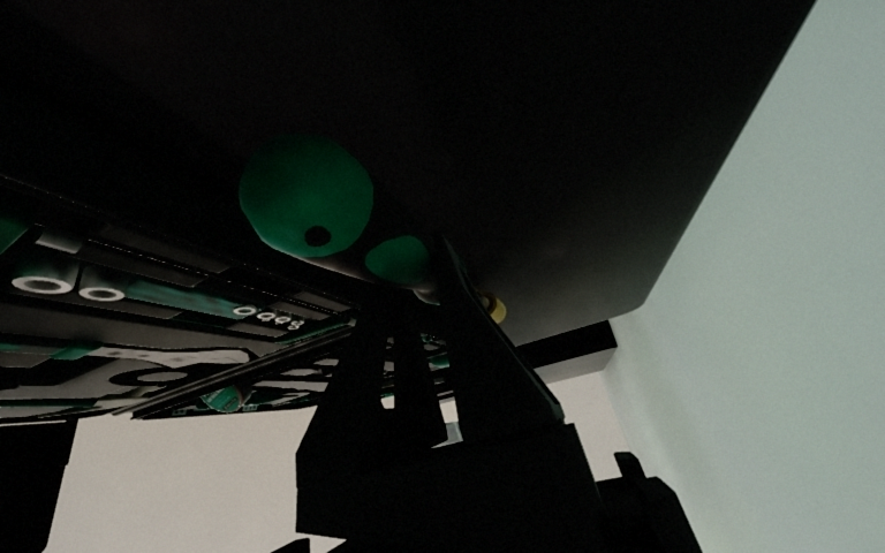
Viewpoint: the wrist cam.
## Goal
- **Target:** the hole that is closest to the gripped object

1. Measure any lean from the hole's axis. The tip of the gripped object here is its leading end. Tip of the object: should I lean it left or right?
Right.

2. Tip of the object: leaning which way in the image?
Left

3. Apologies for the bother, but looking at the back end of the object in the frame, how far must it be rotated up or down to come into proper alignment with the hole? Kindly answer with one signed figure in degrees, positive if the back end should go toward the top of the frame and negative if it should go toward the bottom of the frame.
+6.6°
